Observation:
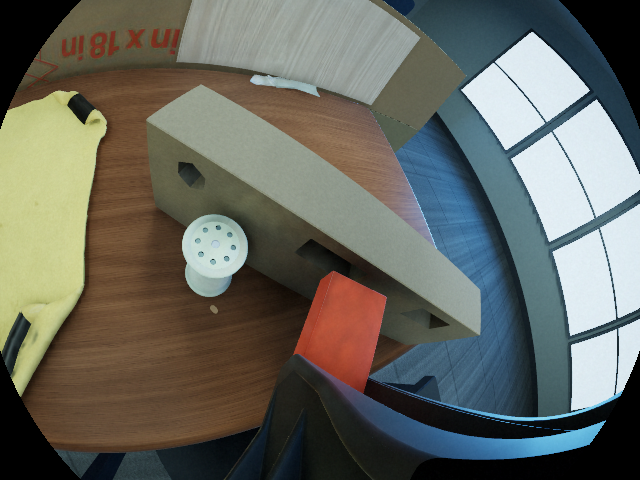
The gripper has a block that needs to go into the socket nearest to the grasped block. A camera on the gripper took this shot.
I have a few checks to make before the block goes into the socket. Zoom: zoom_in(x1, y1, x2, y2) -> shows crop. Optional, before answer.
zoom_in(220, 200, 440, 420)
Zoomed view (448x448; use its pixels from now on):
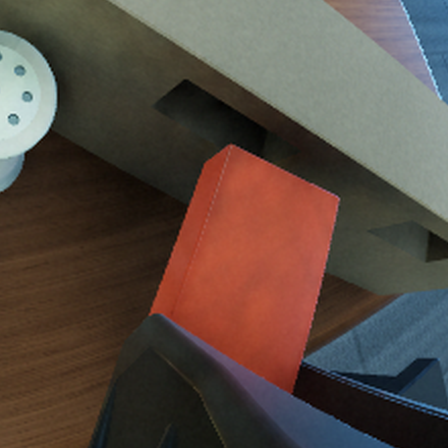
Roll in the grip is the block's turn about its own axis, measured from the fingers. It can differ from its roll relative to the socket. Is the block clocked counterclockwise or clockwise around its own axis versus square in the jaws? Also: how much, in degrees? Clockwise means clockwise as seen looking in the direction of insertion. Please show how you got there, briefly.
Across its leading end, its midline runs from (216, 152) to (322, 204)
Square in the fingers, that would run from (219, 150) to (319, 205)
So it's rolled about 5° counterclockwise
Answer: Counterclockwise, 5°
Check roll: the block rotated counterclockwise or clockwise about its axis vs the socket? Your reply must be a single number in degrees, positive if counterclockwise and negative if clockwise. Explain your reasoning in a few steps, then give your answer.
Across its leading end, its midline runs from (216, 152) to (322, 204)
Matched to the socket, that would run from (220, 149) to (317, 205)
So it's rolled about 8° counterclockwise
Answer: +8
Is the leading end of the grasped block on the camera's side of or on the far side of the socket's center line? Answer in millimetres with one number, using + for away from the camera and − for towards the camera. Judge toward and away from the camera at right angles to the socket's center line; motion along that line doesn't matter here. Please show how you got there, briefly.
Leading end at (272, 179), socket at (225, 129)
Gap along the axis ≈ 9.7 mm
Pushed straight in, it lands at (282, 142)
Its miss has a component of 2.8 px towards the camera
Scale that way ≈ 2.15 px/mm
Offset = 2.8 / 2.15 = 1.3 mm
Answer: -1.3
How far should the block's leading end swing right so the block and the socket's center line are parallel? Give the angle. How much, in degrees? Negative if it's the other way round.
0
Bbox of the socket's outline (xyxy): [150, 78, 302, 169]
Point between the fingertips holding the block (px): (209, 351)
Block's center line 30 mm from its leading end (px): (233, 311)
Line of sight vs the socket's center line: 61°
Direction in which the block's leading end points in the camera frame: [0.31, -0.77, 0.56]
